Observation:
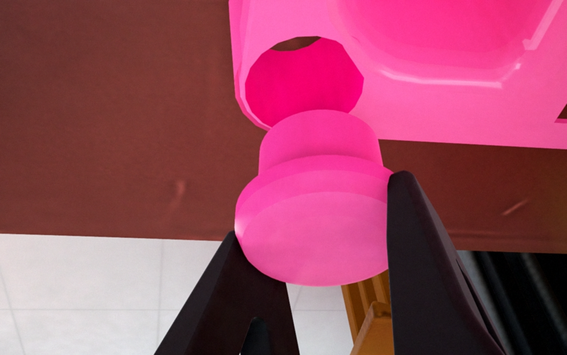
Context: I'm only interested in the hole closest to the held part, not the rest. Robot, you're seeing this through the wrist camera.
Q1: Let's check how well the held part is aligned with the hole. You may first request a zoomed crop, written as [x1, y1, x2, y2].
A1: [200, 0, 510, 310]
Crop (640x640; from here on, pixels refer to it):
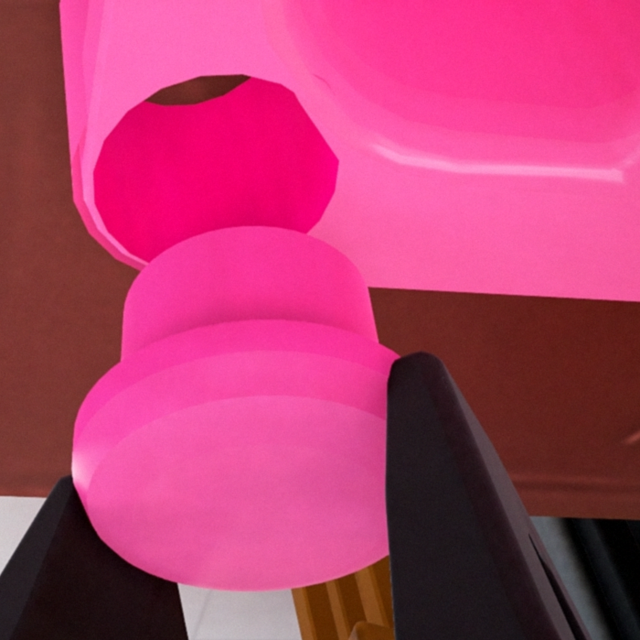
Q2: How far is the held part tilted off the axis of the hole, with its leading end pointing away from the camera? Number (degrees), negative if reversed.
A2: -2
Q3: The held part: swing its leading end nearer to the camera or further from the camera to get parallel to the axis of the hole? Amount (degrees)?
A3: further, 2 degrees
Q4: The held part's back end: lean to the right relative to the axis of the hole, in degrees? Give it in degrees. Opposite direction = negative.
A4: -6
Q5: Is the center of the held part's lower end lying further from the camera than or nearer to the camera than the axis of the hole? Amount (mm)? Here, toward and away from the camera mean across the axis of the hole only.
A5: further, 3.2 mm
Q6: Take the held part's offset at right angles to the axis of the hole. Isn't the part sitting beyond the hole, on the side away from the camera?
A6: Yes
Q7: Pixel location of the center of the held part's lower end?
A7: (246, 317)
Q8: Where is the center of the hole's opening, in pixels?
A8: (216, 181)
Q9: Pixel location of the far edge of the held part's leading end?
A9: (263, 393)
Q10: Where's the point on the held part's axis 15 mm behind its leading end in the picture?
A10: (255, 452)
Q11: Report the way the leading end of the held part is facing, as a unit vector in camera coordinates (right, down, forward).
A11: [-0.01, -0.76, 0.65]
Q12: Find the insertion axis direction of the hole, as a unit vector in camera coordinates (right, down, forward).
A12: [-0.11, -0.72, 0.69]
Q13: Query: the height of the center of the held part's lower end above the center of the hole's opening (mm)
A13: 15.8 mm
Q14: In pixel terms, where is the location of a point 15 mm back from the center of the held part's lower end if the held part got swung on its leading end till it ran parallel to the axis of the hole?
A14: (274, 445)
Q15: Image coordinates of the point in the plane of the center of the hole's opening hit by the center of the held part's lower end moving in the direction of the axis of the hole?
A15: (222, 206)
